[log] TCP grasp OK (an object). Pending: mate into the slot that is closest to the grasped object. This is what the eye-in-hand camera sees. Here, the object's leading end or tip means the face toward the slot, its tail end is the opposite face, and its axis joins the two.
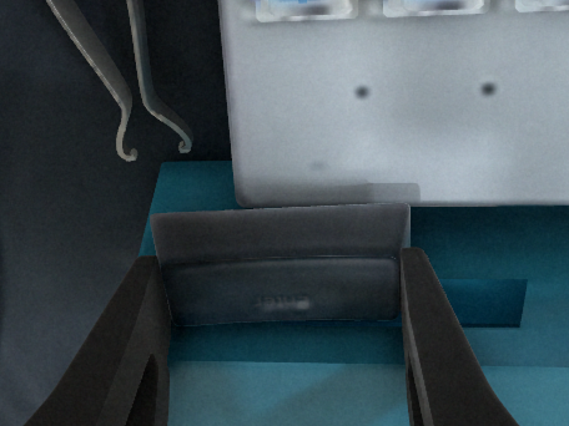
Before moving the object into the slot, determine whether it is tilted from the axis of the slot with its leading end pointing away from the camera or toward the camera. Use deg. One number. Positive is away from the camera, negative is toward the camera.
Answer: -1

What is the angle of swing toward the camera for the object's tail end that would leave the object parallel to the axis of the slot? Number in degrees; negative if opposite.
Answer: 1

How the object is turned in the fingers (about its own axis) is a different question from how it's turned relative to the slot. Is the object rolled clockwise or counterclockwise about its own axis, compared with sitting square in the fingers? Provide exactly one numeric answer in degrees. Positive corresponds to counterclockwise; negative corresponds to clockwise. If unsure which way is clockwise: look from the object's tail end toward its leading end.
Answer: 1

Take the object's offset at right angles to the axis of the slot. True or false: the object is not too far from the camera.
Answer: True

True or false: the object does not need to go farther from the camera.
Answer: False

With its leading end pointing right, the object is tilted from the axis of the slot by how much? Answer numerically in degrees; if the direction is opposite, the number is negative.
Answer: 1

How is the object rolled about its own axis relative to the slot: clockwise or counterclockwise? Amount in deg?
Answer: counterclockwise, 2°

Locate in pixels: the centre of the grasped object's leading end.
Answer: [285, 309]

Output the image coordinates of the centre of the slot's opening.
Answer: [396, 302]

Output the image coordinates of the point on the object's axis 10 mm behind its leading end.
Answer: [280, 265]

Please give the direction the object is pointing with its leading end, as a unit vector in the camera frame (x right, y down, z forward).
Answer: [0.12, 0.81, 0.57]

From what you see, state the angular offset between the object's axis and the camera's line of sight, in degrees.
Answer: 45°

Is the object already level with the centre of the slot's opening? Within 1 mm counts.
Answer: yes

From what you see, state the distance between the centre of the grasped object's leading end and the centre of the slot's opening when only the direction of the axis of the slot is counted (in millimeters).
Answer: 1.0 mm

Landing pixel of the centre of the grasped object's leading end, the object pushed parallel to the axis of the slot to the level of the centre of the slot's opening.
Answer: [285, 313]
